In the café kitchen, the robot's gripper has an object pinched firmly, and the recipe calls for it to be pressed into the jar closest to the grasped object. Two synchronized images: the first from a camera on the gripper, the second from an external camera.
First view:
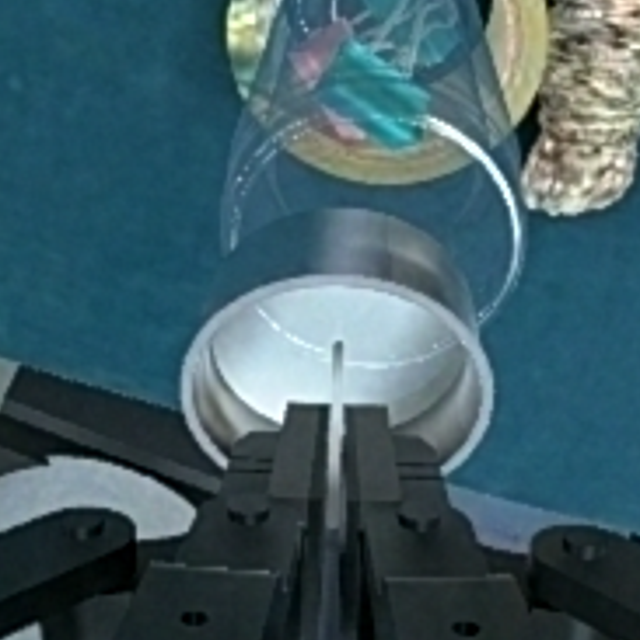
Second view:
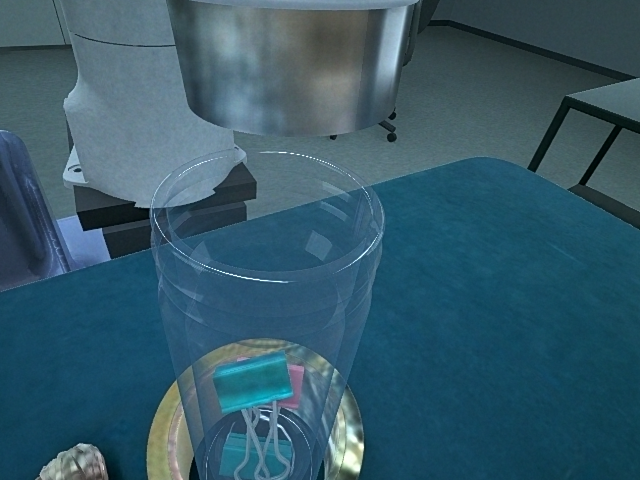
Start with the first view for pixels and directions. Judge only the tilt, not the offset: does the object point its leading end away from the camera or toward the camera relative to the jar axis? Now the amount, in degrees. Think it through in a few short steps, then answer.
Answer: Leading end at (339, 319)
30 mm back along its center line: (335, 439)
If it were straight, that would be at (331, 427)
The difference has a component of 12.7 px away from the camera
At about 4.93 px/mm, that's 12.7 / 4.93 = 2.6 mm
Its tail end leans asin(2.6 / 30) = 5° that way, so its leading end points toward the camera
Answer: Toward, 5°

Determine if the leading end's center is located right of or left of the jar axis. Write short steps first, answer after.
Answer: Leading end at (339, 319), jar at (373, 247)
Gap along the axis ≈ 25.9 mm
Pushed straight in, it lands at (344, 248)
Its miss has a component of 28.4 px left
Scale that way ≈ 5.03 px/mm
Offset = 28.4 / 5.03 = 5.6 mm
Answer: Left

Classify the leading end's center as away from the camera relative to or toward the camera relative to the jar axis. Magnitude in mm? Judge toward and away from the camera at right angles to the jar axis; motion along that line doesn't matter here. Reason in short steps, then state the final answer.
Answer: The first view: leading end at (339, 319), jar at (373, 247)
The second view: leading end at (293, 96), jar at (273, 198)
Let g be the gap along the axis, d the offset away from the first view's camera, and s the offset to the right in the first view
s ≈ -5.6 mm
In the first view it looks 13.0 mm out along the axis: 0.49 g + 0.87 d + 0.02 s = 13.0
In the second view it looks 23.9 mm out along the axis: 0.83 g + 0.38 d - 0.41 s = 23.9
Solving: g = 25.8 mm, d = 0.6 mm
Answer: Away, 0.6 mm

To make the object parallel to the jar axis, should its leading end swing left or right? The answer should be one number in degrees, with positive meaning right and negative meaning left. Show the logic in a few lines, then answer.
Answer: Leading end at (339, 319)
30 mm back along its center line: (335, 439)
If it were straight, that would be at (331, 427)
The difference has a component of 4.2 px right
At about 6.49 px/mm, that's 4.2 / 6.49 = 0.6 mm
Its tail end leans asin(0.6 / 30) = 1° that way, so its leading end points left
Answer: 1
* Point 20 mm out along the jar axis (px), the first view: (371, 301)
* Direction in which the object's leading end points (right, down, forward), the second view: [-0.04, 0.79, 0.61]
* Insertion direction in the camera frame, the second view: [-0.12, 0.76, 0.64]
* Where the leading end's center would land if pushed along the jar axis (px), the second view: (286, 190)

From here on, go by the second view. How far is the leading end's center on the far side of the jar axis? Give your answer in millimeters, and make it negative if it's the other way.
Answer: 4.5
